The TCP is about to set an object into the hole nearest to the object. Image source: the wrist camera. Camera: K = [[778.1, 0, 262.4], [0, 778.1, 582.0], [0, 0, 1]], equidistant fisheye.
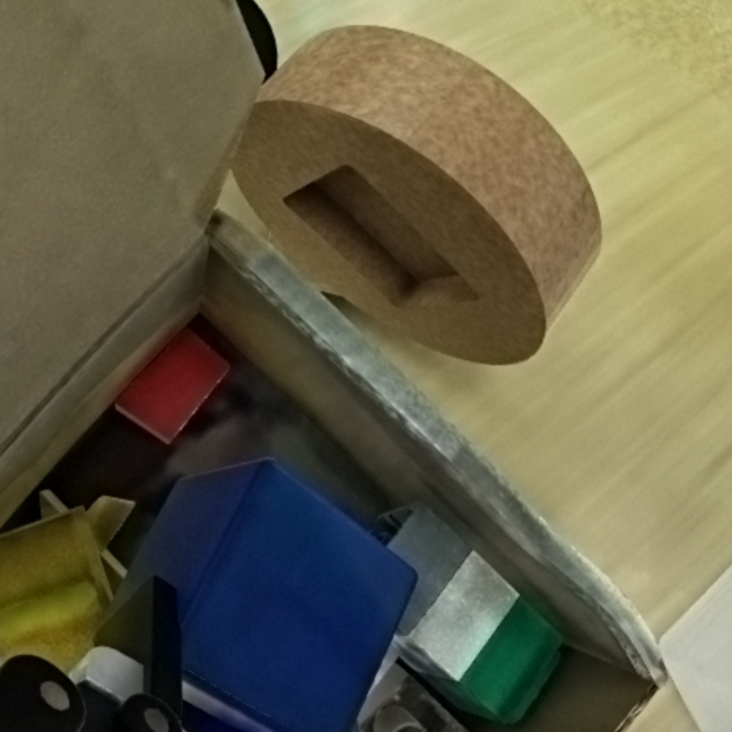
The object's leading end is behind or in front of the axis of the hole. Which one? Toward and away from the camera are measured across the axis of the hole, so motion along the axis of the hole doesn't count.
In front
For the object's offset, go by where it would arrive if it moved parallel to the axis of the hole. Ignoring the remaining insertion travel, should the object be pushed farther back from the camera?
Yes.
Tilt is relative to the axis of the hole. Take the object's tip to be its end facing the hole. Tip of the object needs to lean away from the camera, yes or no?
No
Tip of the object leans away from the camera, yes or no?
Yes
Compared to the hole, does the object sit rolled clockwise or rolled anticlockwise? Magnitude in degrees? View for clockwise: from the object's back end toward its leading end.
Clockwise, 2°
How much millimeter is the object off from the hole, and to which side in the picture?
26.3 mm to the right
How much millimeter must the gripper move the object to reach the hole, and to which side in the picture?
26.3 mm to the left
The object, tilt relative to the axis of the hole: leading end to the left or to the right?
Left
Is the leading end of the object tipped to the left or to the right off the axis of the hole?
Left
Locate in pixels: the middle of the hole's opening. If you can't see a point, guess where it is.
(376, 244)
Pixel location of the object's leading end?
(296, 520)
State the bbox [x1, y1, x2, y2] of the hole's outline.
[279, 162, 483, 309]
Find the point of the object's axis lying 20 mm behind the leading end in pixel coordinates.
(259, 592)
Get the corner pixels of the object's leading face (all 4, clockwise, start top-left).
(178, 473), (270, 451), (424, 572), (315, 571)
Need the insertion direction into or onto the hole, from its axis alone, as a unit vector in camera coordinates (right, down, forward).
[0.59, -0.81, -0.01]
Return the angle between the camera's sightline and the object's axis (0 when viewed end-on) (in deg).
71°
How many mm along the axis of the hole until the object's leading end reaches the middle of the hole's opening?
75.8 mm
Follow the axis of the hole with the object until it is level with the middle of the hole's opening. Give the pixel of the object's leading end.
(467, 287)
